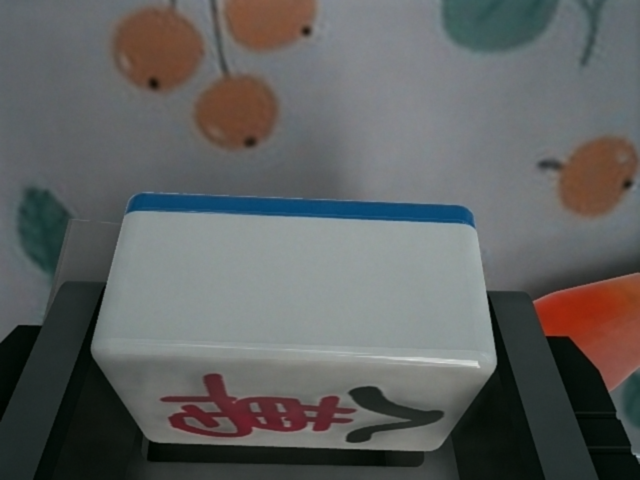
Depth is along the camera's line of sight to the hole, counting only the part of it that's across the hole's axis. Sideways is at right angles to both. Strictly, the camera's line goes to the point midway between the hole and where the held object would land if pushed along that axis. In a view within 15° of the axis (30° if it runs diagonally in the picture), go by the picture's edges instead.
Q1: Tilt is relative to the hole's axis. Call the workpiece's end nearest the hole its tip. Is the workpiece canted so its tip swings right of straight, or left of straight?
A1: Right
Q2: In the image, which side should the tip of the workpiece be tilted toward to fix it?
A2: Left
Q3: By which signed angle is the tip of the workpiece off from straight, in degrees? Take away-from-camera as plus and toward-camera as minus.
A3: +5°
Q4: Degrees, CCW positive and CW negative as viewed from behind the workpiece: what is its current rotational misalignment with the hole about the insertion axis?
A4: -3°
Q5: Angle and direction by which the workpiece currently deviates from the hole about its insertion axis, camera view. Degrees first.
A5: 3° clockwise
